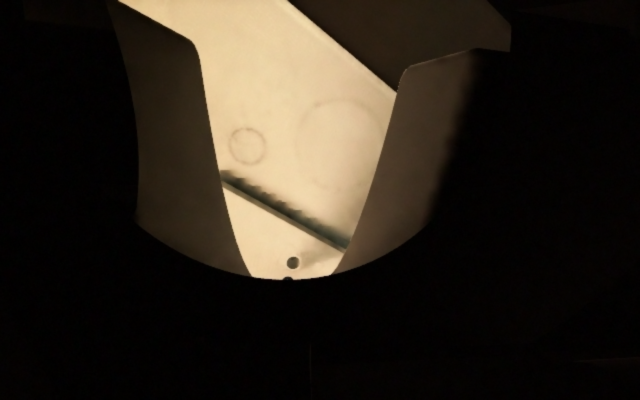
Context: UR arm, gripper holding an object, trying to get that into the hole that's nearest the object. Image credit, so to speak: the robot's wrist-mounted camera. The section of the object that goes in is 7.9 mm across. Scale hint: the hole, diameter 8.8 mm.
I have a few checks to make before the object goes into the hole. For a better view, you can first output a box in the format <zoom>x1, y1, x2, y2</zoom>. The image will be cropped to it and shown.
<zoom>230, 200, 330, 300</zoom>
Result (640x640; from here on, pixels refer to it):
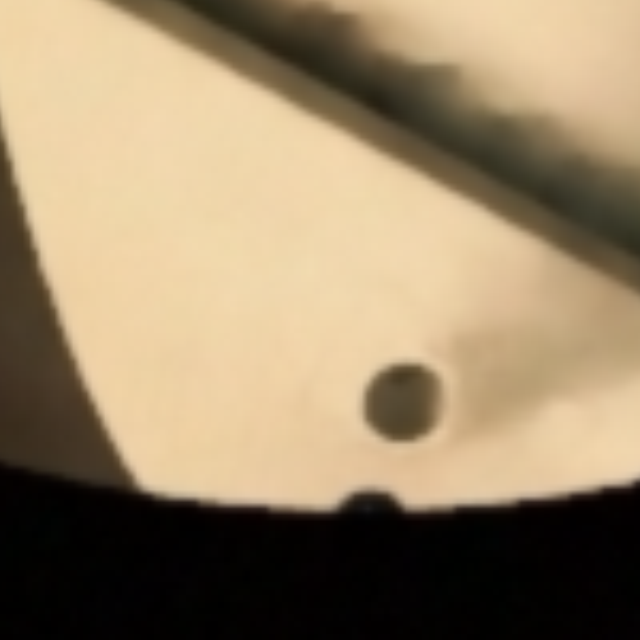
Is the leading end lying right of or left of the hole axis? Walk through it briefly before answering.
Leading end at (368, 529), hole at (406, 402)
Gap along the axis ≈ 16.3 mm
Pushed straight in, it lands at (361, 442)
Its miss has a component of 49.5 px left
Scale that way ≈ 9.65 px/mm
Offset = 49.5 / 9.65 = 5.1 mm
Answer: left
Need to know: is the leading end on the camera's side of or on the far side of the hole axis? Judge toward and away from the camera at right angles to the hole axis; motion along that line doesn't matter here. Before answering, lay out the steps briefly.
Leading end at (368, 529), hole at (406, 402)
Gap along the axis ≈ 16.3 mm
Pushed straight in, it lands at (361, 442)
Its miss has a component of 32.5 px away from the camera
Scale that way ≈ 8.68 px/mm
Offset = 32.5 / 8.68 = 3.7 mm
Answer: far side
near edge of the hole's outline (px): (402, 363)
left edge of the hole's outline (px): (363, 409)
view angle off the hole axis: 28°
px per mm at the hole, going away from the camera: 8.7
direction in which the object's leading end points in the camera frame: [-0.16, 0.01, 0.99]
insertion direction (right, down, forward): [-0.18, -0.21, 0.96]
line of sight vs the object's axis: 19°
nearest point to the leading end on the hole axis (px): (418, 484)
